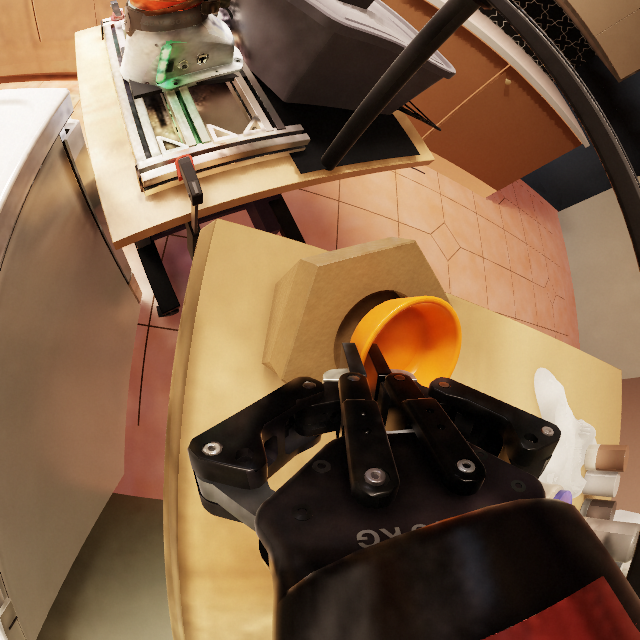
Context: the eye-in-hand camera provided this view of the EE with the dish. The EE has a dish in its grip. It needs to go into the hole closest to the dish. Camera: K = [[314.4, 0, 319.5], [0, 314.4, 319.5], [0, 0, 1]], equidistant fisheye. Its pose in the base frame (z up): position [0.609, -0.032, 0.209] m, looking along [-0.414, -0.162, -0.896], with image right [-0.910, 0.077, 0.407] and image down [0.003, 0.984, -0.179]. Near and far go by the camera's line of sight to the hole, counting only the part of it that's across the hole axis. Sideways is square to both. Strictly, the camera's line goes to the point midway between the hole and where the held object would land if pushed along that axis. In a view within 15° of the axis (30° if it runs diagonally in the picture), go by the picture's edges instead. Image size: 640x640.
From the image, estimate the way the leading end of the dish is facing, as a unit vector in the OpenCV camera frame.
[-0.40, -0.32, 0.86]
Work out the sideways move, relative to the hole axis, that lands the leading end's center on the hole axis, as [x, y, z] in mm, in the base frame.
[-7.6, 4.6, -2.4]
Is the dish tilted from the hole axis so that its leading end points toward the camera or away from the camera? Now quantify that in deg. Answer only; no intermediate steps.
Toward, 0.5°
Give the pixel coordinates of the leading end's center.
x=388, y=344
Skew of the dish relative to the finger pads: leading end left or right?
Left
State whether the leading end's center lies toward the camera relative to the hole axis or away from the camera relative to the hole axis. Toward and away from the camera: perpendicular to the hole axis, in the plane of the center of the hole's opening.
Toward
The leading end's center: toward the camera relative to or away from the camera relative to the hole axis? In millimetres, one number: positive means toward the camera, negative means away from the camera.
9
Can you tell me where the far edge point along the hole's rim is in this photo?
x=410, y=360
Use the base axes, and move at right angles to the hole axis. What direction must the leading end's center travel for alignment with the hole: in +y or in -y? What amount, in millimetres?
+y, 5 mm
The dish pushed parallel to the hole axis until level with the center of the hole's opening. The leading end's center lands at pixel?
x=373, y=334
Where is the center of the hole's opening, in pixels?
x=381, y=341
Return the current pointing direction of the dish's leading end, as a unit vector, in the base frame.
[0.00, -0.48, -0.88]
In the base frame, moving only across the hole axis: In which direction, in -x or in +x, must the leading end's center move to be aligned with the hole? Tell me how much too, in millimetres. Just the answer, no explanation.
-x, 8 mm
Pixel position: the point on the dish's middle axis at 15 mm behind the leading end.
x=402, y=354
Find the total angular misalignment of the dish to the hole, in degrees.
1.0°
